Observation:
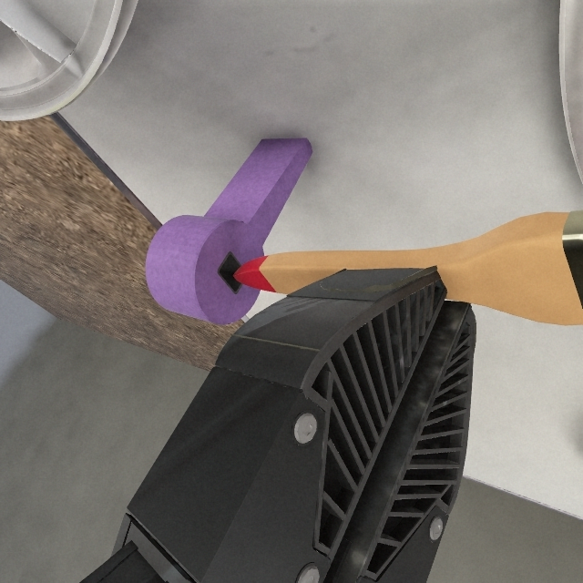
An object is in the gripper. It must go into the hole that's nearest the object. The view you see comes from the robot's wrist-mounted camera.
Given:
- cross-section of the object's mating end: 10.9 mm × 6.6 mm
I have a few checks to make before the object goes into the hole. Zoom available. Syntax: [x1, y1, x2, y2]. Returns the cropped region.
[180, 210, 330, 360]
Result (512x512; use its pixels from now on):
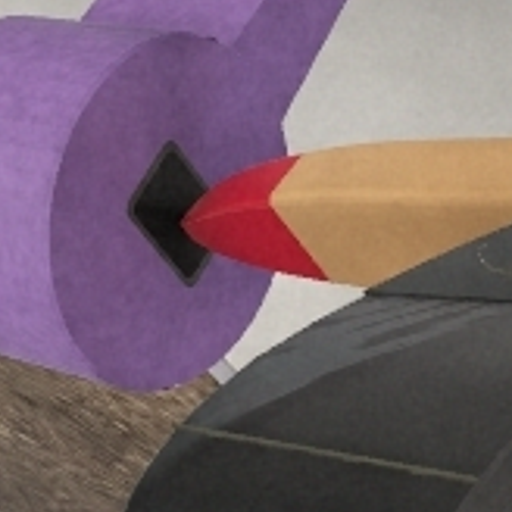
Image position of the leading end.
x=198, y=219
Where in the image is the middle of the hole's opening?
x=180, y=215
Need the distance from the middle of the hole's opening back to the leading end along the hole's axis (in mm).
2.5
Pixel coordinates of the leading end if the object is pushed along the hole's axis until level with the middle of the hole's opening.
x=180, y=216
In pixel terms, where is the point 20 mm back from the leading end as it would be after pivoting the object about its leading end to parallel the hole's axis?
x=358, y=250
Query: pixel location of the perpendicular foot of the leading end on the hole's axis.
x=199, y=219
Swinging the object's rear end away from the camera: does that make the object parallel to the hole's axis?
Yes
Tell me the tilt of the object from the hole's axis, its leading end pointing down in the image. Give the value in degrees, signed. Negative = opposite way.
6
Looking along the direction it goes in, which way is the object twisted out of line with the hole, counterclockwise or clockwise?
It's twisted 7° clockwise out of line.
